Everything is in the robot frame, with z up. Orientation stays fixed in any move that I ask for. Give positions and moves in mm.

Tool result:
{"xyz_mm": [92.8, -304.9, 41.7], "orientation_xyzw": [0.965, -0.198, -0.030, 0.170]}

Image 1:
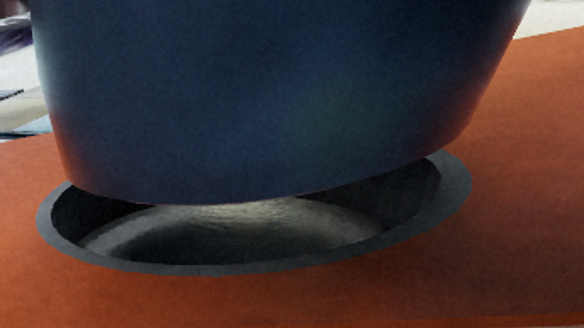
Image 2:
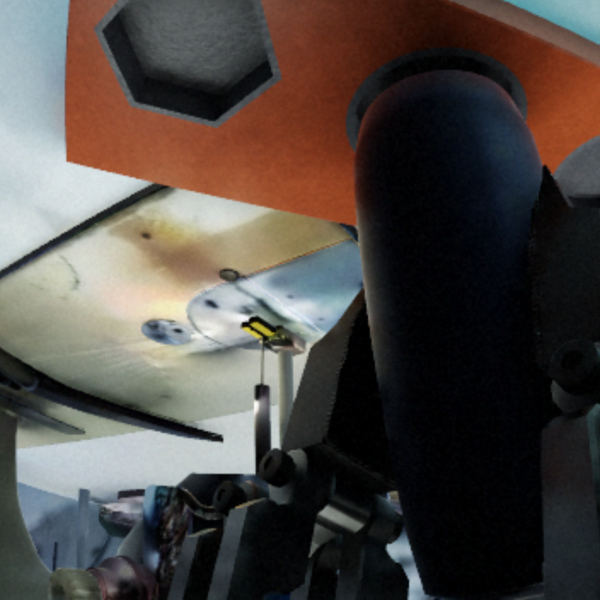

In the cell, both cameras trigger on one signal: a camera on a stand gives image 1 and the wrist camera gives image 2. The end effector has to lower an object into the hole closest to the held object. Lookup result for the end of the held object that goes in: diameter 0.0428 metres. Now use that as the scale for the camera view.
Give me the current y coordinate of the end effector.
-304.9 mm

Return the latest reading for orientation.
[0.965, -0.198, -0.030, 0.170]

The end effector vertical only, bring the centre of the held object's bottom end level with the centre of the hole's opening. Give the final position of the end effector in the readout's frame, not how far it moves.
[92.8, -304.9, 36.5]
